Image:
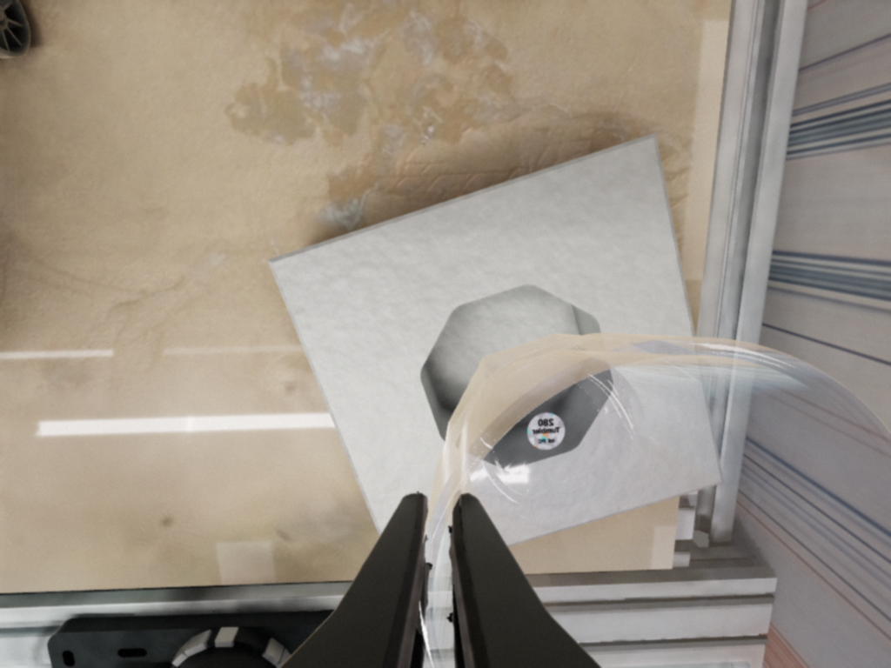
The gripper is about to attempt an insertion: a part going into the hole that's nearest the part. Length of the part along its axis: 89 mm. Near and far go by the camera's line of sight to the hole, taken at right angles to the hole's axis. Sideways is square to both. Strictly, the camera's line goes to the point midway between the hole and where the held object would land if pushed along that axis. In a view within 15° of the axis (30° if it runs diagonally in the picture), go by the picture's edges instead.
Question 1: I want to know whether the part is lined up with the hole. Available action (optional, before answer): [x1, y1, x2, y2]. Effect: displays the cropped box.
[190, 118, 740, 668]
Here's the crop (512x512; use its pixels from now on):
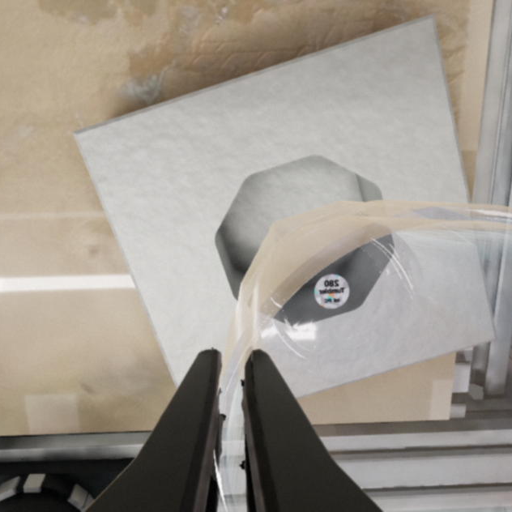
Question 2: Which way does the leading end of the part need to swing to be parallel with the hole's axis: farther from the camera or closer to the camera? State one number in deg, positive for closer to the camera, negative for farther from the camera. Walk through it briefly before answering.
If it were straight, the part would be seen about 28° from end-on
It's seen about 22° from end-on
Its back end leans 28 - 22 = 6° closer to the camera, so its leading end points farther from the camera
Answer: 6
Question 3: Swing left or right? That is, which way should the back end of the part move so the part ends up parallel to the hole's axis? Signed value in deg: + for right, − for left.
-4
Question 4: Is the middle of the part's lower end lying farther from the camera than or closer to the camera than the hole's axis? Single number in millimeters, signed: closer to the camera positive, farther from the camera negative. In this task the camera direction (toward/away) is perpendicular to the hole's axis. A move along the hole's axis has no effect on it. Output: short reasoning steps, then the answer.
Leading end at (329, 288), hole at (305, 244)
Gap along the axis ≈ 31.1 mm
Pushed straight in, it lands at (312, 257)
Its miss has a component of 15.0 px farther from the camera
Scale that way ≈ 2.19 px/mm
Offset = 15.0 / 2.19 = 6.8 mm
Answer: -6.8
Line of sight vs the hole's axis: 22°
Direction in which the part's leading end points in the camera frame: [-0.04, -0.11, 0.99]
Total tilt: 7°
